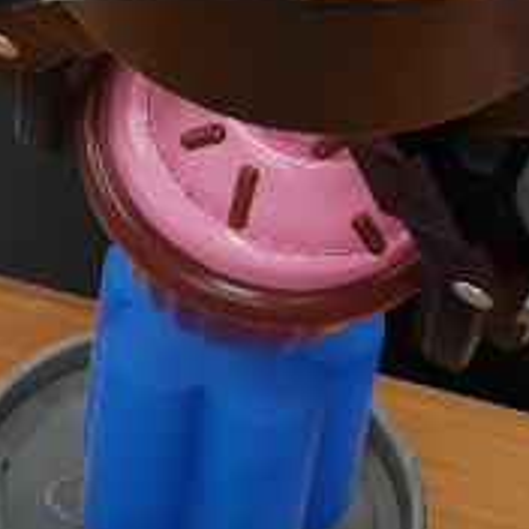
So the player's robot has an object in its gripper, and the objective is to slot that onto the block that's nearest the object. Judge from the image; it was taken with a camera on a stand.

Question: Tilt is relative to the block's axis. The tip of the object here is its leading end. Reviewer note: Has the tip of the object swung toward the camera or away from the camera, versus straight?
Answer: The tip has swung 12° away from the camera.

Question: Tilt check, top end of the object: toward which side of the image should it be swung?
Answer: Left

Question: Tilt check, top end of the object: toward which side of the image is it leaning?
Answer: Right

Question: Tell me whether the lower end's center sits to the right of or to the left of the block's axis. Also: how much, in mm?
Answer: 0 mm

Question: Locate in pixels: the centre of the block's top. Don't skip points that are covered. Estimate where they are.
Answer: [236, 308]

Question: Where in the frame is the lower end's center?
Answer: [249, 248]

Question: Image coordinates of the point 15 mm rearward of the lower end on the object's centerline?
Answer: [267, 188]

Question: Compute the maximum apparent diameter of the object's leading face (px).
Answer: 256

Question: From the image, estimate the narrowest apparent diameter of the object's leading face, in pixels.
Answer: 216

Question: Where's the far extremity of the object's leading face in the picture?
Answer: [268, 140]

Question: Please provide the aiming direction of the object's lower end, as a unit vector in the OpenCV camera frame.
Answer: [-0.18, 0.49, 0.85]

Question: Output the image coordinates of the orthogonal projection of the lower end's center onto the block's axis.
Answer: [246, 247]

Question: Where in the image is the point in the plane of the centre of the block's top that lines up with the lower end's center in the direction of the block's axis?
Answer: [239, 308]

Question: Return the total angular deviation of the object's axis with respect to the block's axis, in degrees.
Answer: 12
